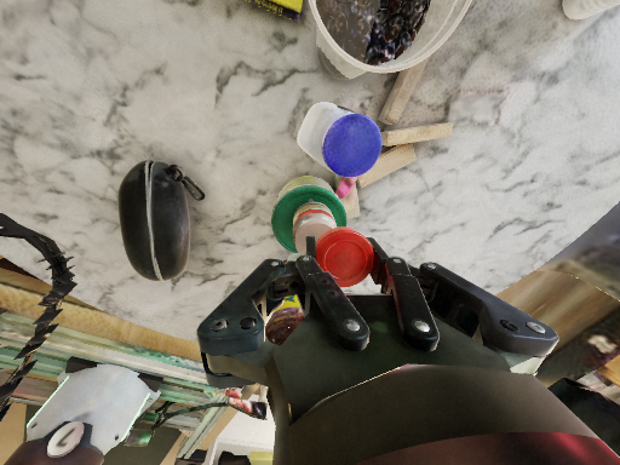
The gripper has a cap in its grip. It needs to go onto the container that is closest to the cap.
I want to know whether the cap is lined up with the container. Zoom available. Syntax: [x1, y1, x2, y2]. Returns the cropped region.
[250, 160, 410, 320]
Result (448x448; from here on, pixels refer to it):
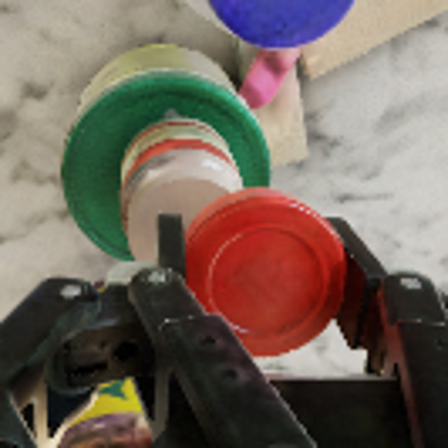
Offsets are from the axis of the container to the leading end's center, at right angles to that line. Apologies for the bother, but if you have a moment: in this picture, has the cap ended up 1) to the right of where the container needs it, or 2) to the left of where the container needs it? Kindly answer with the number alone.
1
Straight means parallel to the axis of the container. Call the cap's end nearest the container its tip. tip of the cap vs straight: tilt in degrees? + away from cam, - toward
+13°
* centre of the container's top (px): [187, 233]
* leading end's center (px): [255, 264]
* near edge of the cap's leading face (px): [236, 190]
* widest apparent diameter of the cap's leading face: 157 px
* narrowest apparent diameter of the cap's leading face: 146 px
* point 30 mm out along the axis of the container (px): [197, 286]
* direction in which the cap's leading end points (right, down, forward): [-0.03, -0.24, 0.97]
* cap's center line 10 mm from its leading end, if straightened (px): [262, 285]
